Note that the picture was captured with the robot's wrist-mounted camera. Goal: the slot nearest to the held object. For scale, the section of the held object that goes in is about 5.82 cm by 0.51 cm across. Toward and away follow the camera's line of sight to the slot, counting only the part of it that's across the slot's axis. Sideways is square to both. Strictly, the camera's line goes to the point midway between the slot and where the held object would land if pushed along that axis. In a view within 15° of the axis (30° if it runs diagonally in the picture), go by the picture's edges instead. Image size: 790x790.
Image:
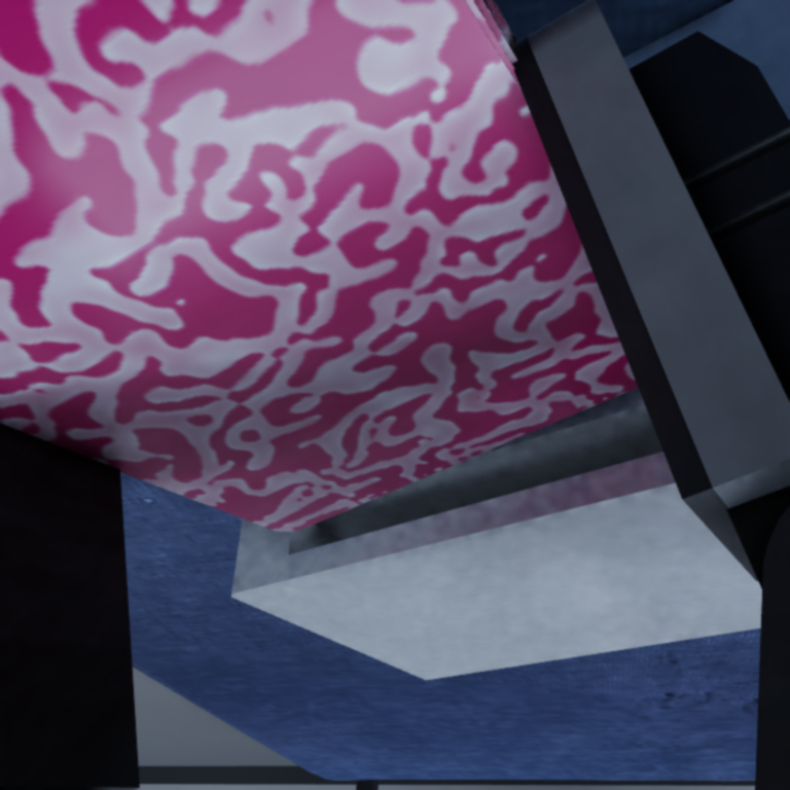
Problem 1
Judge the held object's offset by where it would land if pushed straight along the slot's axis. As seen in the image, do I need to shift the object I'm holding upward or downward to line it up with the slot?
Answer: downward
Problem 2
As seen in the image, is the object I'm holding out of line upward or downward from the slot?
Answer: upward
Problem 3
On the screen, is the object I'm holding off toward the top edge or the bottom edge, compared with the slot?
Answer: top
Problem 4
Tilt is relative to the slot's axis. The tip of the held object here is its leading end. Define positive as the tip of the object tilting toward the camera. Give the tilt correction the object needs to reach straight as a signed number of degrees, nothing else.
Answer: 12
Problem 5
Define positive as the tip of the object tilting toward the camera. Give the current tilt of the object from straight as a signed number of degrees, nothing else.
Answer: -12
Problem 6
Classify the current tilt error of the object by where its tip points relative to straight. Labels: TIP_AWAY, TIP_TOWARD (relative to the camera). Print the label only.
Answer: TIP_AWAY
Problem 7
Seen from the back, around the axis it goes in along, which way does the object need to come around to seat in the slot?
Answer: Clockwise
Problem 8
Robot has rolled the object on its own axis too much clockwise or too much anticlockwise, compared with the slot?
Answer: anticlockwise
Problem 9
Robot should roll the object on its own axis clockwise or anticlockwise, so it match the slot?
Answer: clockwise
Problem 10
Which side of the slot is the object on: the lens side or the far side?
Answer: the lens side
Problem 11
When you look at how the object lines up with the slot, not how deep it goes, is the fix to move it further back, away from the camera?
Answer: Yes
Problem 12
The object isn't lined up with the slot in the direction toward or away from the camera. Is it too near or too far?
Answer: Too near
